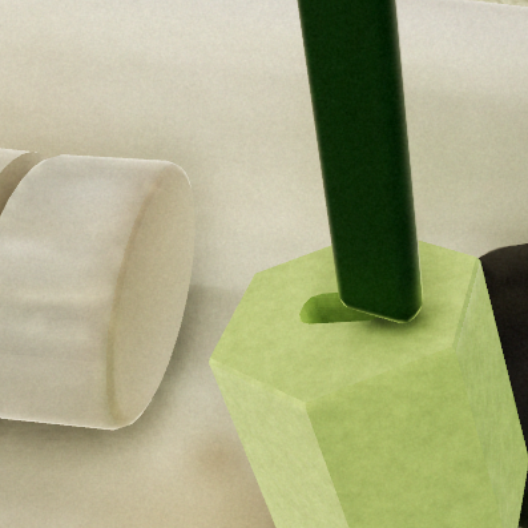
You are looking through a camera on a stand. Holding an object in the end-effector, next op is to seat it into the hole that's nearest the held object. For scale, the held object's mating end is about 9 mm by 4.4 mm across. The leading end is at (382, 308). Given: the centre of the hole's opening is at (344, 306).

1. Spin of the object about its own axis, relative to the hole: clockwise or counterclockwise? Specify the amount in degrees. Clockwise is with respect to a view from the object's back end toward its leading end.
Clockwise, 17°
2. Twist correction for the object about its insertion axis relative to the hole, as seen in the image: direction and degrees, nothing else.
counterclockwise 17°
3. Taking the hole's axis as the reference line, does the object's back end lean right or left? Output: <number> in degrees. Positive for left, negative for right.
-8
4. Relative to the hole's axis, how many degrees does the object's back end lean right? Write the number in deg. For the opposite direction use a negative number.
8
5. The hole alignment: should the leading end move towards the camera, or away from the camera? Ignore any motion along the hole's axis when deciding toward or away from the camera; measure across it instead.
Away
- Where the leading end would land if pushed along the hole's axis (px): (384, 315)
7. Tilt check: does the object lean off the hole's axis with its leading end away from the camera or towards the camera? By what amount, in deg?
Away, 5°
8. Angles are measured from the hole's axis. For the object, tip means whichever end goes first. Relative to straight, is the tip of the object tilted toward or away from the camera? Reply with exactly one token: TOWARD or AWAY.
AWAY
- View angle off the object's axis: 52°
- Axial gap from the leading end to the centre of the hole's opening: 0.9 mm
